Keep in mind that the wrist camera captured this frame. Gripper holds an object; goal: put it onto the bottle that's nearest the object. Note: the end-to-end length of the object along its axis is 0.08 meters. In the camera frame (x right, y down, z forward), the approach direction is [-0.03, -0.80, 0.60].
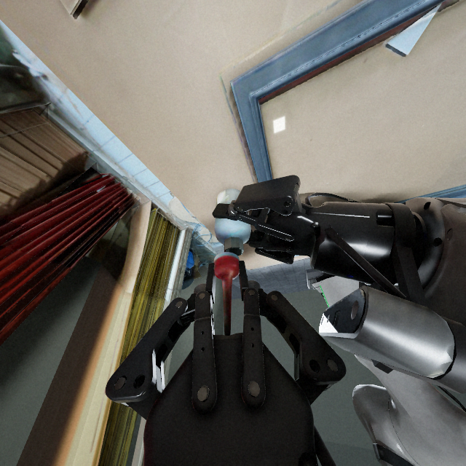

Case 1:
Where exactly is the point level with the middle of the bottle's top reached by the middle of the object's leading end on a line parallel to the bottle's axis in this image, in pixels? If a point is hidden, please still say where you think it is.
(226, 252)
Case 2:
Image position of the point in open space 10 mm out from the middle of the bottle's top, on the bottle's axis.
(234, 259)
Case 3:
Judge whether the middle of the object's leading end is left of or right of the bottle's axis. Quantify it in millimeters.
Left, 9.0 mm
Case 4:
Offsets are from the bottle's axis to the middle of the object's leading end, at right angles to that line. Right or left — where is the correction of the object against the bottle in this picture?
Right
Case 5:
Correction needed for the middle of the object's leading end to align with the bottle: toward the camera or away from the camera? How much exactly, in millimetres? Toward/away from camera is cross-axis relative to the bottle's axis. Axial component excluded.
Hard to tell from this view: somewhere between 9.0 mm toward and 3.0 mm away. A closer look or another angle would help.
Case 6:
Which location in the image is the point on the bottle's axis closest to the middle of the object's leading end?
(234, 260)
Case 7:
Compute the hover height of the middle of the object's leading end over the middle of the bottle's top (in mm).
10.8 mm
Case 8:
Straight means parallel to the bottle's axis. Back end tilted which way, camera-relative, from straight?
Toward the camera.
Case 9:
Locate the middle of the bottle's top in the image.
(233, 252)
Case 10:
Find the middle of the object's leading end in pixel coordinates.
(226, 260)
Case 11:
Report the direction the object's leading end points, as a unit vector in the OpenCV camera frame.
[-0.05, -0.64, 0.77]
